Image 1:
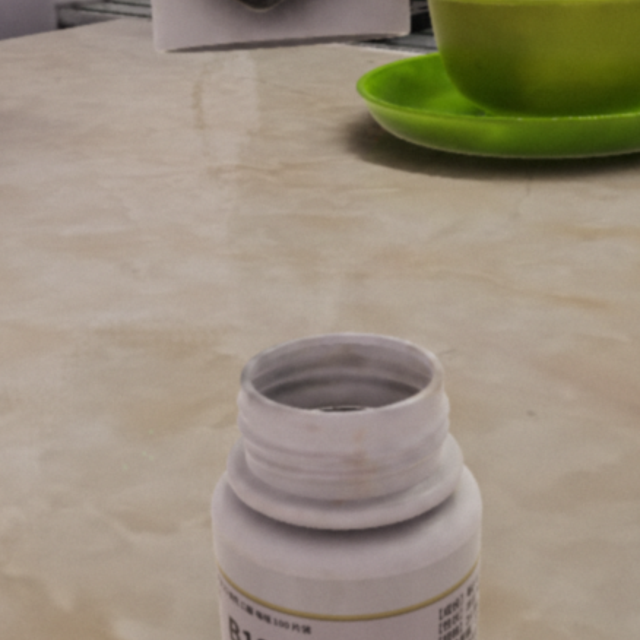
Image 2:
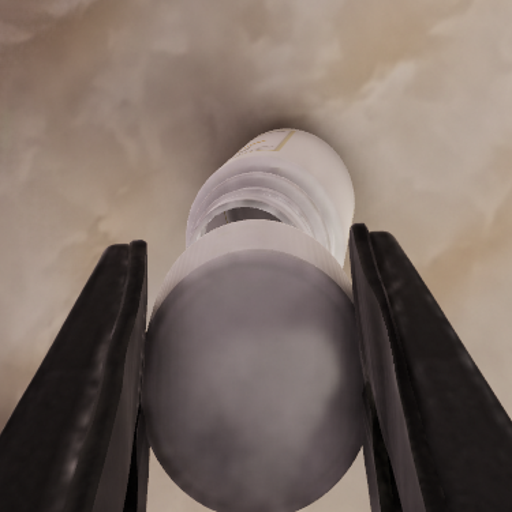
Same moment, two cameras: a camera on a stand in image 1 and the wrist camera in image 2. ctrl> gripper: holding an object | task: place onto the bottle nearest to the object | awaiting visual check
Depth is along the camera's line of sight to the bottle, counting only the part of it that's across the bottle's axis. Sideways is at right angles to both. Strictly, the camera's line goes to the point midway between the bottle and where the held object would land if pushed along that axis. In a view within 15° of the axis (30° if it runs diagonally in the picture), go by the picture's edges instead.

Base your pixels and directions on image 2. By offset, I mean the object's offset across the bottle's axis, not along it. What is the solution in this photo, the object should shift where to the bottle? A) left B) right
A

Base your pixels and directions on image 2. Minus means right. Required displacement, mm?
5.5 mm

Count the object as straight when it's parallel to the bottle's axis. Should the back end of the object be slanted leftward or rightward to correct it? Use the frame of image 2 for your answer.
It should be slanted leftward.

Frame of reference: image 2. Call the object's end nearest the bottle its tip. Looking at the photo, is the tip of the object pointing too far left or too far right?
It's pointing too far left.

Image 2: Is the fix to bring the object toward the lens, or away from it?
Away from the lens, 8.1 mm.

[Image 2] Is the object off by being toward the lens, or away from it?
Toward the lens, 8.1 mm.
